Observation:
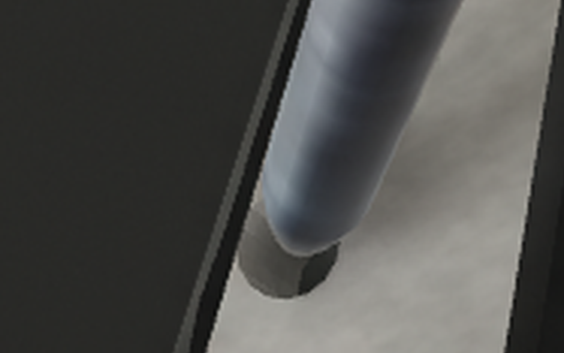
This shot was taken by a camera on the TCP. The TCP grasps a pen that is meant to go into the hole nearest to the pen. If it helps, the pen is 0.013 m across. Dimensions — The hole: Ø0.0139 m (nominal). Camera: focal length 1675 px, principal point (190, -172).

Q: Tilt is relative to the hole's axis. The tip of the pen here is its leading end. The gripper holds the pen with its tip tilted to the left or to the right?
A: The tip is tilted to the left.
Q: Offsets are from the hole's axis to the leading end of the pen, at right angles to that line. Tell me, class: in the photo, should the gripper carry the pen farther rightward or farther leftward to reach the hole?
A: It should carry it farther leftward.
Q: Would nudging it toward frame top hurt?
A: Yes
